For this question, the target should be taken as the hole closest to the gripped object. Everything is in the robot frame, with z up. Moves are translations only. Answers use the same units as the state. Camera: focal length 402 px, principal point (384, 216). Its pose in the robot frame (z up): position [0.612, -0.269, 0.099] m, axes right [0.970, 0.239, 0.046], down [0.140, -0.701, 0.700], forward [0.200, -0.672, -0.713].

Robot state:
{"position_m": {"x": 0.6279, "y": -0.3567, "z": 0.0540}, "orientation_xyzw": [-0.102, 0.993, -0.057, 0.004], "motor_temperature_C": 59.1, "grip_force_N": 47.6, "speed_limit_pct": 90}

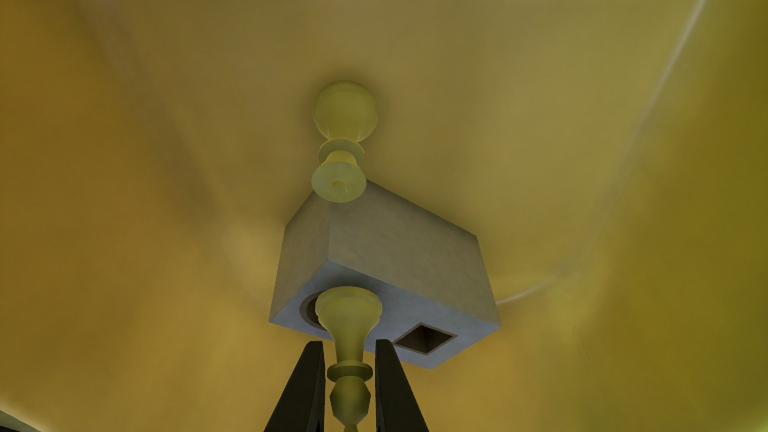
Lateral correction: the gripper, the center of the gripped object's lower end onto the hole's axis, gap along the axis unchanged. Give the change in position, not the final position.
{"x": -0.0008, "y": -0.0084, "z": 0.0000}
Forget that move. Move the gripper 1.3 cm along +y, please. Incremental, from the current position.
{"x": 0.0000, "y": 0.0130, "z": 0.0000}
